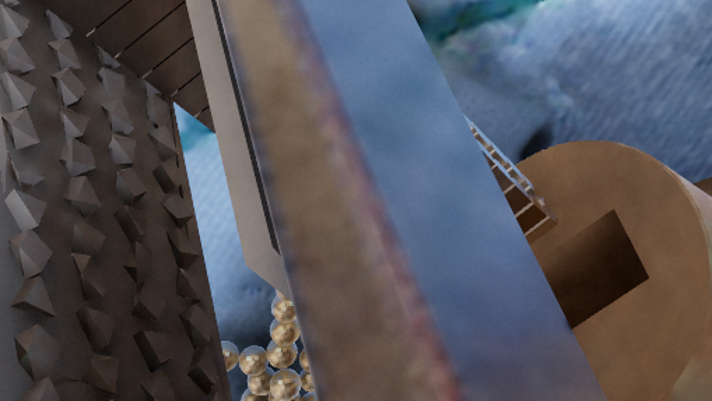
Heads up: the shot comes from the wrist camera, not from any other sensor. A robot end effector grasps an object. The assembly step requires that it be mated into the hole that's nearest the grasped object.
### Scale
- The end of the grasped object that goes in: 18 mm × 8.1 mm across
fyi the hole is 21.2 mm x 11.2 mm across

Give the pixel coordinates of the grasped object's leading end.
(498, 260)
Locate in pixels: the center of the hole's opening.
(569, 284)
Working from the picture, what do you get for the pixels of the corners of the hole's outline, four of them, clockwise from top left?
(494, 290), (614, 208), (649, 277), (524, 360)
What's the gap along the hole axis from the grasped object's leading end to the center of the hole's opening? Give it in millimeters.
21.2 mm
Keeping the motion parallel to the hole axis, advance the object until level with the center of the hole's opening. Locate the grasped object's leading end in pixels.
(579, 295)
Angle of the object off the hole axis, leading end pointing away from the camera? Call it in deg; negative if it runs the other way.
-9.5
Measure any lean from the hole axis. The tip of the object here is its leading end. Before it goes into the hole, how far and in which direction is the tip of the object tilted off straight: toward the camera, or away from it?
9.5° toward the camera
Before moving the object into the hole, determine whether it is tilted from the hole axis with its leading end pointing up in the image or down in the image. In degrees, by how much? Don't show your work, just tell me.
down, 13.0°
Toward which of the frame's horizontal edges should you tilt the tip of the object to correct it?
Toward the top edge
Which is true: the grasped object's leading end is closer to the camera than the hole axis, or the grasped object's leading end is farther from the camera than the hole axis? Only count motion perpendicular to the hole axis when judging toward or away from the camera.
closer
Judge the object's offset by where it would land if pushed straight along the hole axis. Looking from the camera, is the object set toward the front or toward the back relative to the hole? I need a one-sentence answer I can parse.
It is set toward the front.
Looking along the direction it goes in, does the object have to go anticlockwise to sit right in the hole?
No
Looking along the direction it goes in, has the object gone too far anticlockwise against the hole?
Yes
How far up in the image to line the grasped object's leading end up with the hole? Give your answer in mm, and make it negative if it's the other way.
0.8
